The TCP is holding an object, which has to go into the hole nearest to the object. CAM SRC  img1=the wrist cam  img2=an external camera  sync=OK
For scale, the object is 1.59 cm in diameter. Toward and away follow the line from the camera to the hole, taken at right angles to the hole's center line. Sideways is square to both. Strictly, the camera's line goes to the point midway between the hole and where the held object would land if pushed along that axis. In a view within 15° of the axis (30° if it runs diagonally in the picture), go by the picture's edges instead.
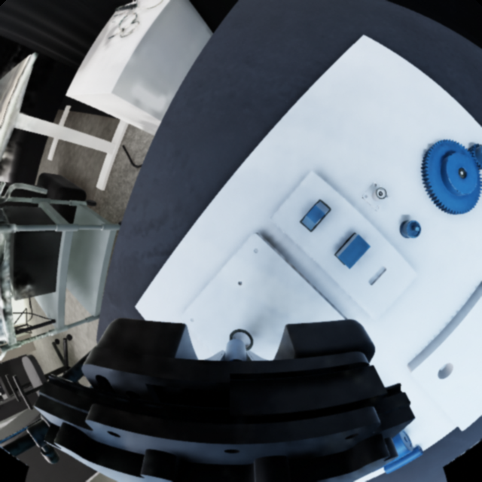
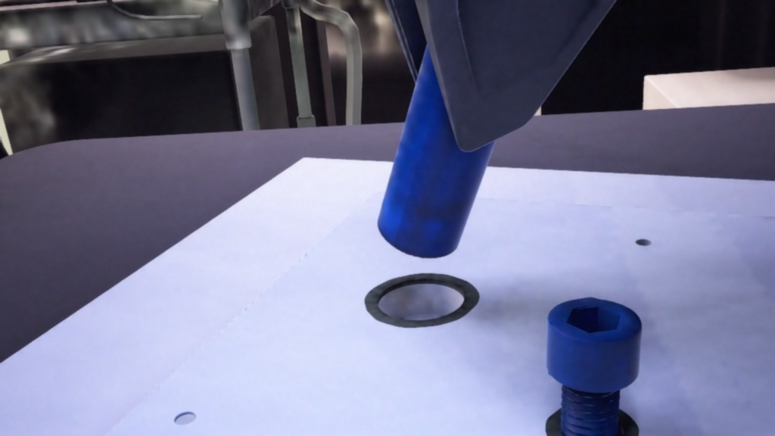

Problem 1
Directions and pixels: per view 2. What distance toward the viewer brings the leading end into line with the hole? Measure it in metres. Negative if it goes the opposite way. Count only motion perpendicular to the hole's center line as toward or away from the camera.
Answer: 0.0000

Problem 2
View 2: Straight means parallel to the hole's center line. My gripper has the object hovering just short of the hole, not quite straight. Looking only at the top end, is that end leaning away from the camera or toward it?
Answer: Toward the camera.

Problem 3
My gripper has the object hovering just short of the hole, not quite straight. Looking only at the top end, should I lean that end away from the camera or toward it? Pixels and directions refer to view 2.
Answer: Away from the camera.

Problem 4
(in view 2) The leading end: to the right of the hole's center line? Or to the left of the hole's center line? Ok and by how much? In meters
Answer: 0.0004 m right

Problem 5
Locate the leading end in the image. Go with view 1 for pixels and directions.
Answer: (235, 347)

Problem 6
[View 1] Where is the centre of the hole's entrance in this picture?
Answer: (241, 340)

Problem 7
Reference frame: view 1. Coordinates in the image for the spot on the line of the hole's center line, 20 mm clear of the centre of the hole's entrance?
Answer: (233, 351)

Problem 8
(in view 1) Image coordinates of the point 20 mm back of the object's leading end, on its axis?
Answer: (235, 355)

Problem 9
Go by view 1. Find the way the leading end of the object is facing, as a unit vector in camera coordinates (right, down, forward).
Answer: [-0.02, 0.15, 0.99]

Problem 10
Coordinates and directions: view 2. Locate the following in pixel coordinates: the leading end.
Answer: (417, 232)

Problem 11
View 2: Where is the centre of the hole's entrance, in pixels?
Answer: (420, 298)

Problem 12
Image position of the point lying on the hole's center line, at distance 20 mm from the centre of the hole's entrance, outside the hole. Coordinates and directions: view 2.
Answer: (413, 203)

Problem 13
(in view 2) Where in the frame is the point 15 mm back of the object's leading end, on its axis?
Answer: (438, 167)

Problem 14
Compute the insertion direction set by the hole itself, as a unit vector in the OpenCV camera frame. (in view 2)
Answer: [0.08, 0.92, 0.38]

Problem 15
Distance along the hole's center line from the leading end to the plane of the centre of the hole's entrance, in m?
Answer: 0.0141 m

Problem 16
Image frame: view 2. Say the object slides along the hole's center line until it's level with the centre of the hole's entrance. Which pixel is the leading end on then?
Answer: (422, 298)

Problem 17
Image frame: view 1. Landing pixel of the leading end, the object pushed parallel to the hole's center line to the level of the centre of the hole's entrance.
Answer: (241, 340)
